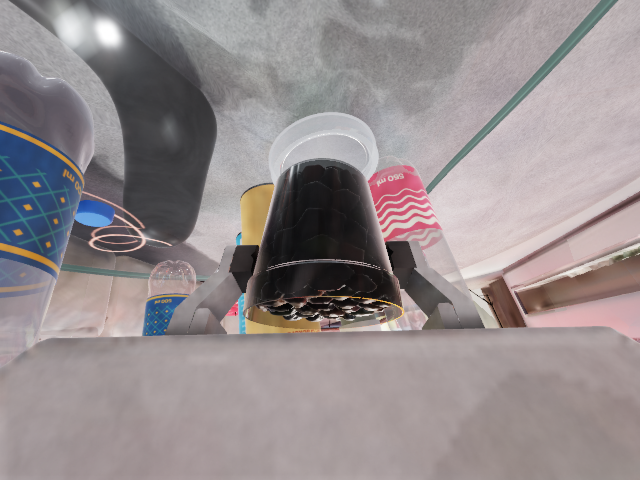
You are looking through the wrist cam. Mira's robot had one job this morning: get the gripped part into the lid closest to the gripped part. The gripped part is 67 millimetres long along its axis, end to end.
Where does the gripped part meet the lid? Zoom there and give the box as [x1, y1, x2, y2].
[170, 0, 510, 340]
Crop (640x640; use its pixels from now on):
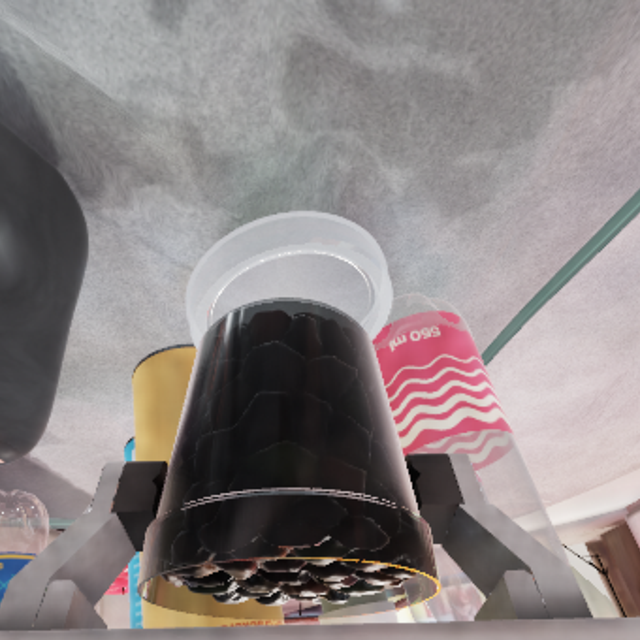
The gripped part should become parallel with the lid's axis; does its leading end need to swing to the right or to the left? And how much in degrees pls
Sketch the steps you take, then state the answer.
Leading end at [285, 361]
50 mm back along its center line: [287, 525]
If it were straight, that would be at [320, 525]
The difference has a component of 31.7 px to the left
At about 4.1 px/mm, that's 31.7 / 4.1 = 7.7 mm
Its tail end leans asin(7.7 / 50) = 9° that way, so its leading end points to the right
Final answer: 9° left
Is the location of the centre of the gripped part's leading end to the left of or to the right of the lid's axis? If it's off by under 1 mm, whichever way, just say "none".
left
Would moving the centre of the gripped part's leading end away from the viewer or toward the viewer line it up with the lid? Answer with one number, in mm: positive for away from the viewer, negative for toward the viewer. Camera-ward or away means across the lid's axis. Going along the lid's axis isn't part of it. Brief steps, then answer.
Leading end at [285, 361], lid at [293, 325]
Gap along the axis ≈ 24.1 mm
Pushed straight in, it lands at [272, 299]
Its miss has a component of 30.9 px toward the viewer
Scale that way ≈ 2.09 px/mm
Offset = 30.9 / 2.09 = 14.8 mm
Final answer: 14.8
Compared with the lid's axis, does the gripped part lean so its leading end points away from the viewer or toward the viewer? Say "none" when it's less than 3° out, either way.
away
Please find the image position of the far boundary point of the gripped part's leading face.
[296, 408]
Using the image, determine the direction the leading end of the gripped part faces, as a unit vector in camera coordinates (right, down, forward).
[-0.01, -0.88, 0.47]
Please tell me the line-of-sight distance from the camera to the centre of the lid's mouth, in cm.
16.5 cm
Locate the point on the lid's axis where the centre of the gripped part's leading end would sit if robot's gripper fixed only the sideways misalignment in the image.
[306, 384]
